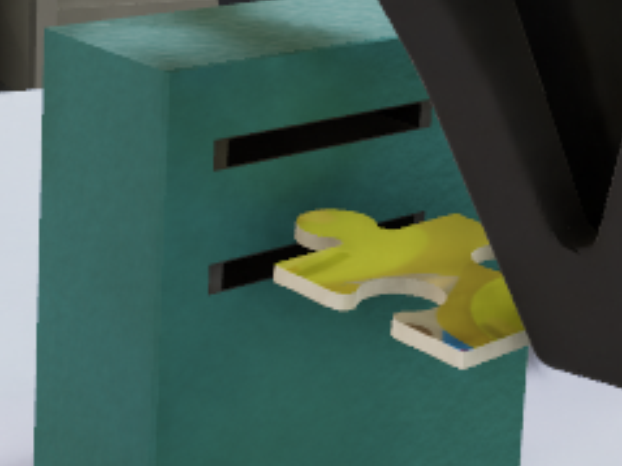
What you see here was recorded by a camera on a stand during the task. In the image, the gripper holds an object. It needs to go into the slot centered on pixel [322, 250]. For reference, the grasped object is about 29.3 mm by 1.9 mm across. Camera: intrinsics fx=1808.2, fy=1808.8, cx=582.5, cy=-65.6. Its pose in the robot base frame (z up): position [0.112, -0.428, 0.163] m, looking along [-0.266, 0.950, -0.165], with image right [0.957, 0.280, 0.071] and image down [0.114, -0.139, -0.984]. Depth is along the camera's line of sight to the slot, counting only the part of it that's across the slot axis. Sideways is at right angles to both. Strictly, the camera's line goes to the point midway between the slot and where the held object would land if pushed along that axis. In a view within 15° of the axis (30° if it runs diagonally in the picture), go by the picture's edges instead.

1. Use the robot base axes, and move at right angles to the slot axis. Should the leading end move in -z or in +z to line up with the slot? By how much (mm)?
-z, 6.3 mm

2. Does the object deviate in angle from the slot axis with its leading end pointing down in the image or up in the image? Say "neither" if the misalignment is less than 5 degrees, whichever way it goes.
neither

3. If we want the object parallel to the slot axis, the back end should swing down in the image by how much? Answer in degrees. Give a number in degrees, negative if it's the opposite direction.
-0.4

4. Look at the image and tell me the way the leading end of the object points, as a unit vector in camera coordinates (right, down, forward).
[-0.77, -0.19, 0.61]

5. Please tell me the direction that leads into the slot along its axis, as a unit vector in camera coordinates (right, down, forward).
[-0.74, -0.16, 0.66]

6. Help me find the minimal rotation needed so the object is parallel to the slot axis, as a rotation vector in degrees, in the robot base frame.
[-1, -2, -3]

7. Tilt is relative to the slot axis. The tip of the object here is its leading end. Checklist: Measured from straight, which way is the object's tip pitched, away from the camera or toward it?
The tip is pitched 3.3° toward the camera.

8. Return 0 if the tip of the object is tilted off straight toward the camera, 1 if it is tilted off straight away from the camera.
0

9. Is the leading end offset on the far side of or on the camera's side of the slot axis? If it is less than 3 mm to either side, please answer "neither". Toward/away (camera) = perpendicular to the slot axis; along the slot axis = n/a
Camera's side

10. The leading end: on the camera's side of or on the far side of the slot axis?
Camera's side

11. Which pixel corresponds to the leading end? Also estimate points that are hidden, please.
x=309, y=219

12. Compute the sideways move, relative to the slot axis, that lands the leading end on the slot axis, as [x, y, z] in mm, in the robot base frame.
[2.5, 5.1, -6.3]

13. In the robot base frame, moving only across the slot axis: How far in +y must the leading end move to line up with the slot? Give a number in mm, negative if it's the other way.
5.1

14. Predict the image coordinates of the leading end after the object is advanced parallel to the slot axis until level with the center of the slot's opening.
x=289, y=211

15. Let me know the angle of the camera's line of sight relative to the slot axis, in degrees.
44.3 degrees

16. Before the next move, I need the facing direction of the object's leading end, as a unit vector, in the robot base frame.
[-0.92, 0.39, 0.03]

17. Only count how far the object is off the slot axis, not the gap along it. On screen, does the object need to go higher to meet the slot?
No

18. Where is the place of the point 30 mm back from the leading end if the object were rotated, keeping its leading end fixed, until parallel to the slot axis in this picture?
x=483, y=292

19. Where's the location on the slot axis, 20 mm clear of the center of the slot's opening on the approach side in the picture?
x=431, y=297
